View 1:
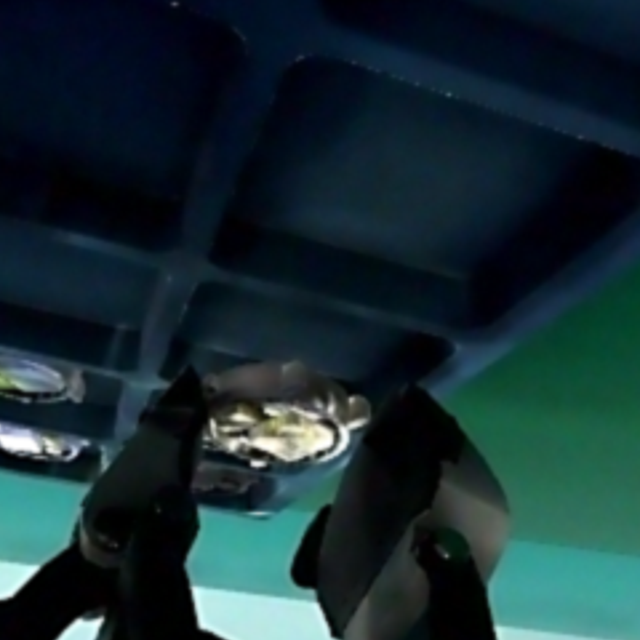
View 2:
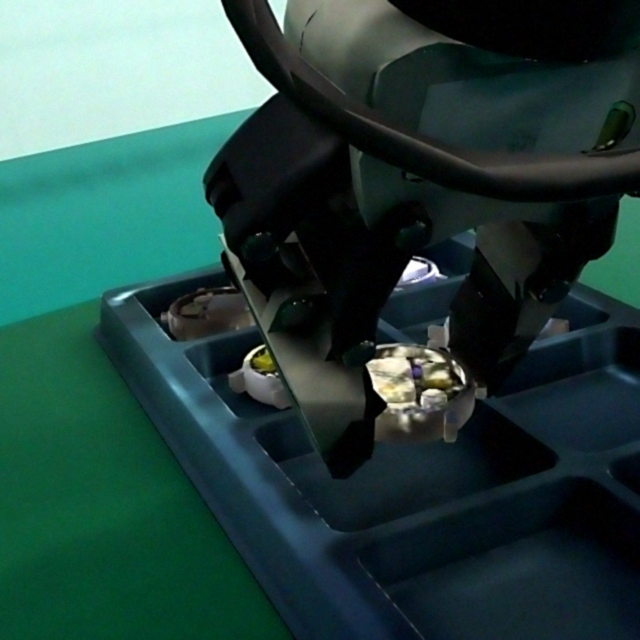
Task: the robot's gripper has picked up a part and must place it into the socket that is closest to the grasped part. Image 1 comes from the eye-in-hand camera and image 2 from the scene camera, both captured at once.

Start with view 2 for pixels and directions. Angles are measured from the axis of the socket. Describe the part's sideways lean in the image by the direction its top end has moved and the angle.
Right, 4°
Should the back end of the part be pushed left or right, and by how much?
Left, 4°
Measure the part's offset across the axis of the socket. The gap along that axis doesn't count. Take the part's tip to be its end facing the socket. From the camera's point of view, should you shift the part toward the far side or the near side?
The near side
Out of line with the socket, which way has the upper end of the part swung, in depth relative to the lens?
Toward the lens
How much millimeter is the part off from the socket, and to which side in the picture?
2 mm to the right
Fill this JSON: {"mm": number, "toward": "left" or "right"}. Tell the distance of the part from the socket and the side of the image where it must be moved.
{"mm": 2, "toward": "left"}
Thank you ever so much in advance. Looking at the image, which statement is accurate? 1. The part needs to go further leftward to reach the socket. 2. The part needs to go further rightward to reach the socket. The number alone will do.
1
